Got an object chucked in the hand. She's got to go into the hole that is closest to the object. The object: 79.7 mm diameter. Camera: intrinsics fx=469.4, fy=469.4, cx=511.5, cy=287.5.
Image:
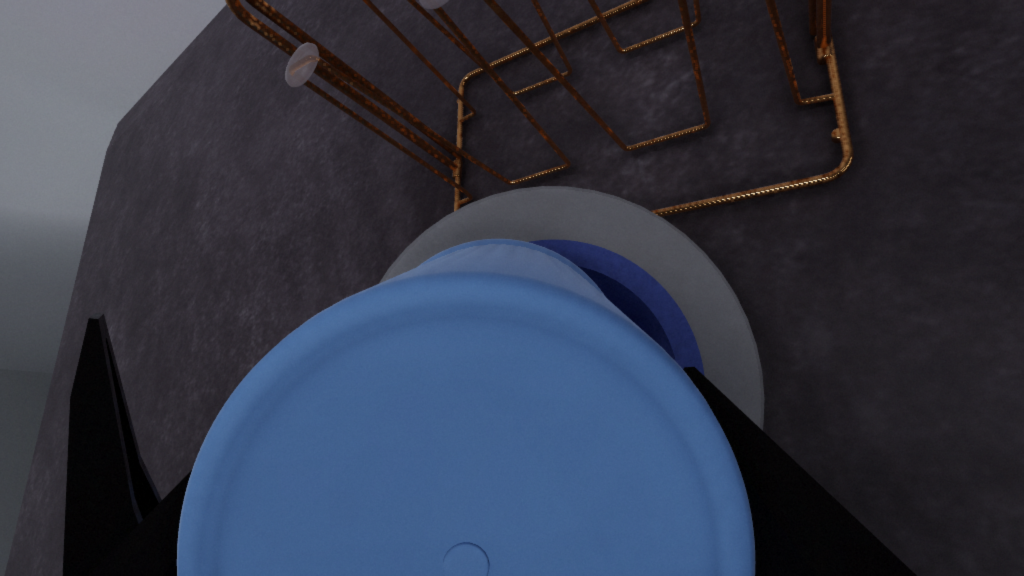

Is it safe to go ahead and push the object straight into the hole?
Not yet. Swing the object's rear end 11° toward the top of the picture, pivoting on its leading end. Shift the object 20 mm right and 6 mm toward the bottom of the picture. Then push it straight in.
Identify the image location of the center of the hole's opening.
x=557, y=383
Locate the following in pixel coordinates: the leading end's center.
x=498, y=366
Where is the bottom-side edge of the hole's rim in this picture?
x=559, y=515
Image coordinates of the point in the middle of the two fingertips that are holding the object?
x=483, y=408
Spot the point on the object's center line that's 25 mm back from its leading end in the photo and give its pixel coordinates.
x=495, y=383
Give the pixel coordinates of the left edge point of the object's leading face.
x=371, y=365
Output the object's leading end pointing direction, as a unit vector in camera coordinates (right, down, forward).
[0.00, -0.01, 1.00]
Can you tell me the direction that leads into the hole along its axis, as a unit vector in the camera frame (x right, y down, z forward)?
[-0.02, 0.17, 0.99]
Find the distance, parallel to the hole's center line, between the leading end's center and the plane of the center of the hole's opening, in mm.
Can't tell exactly from nearly end-on: roughly 0 to 12 mm. A look from the side would settle it.
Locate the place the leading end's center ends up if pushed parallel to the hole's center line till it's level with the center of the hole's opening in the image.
x=498, y=366
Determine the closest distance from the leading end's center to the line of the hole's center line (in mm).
20
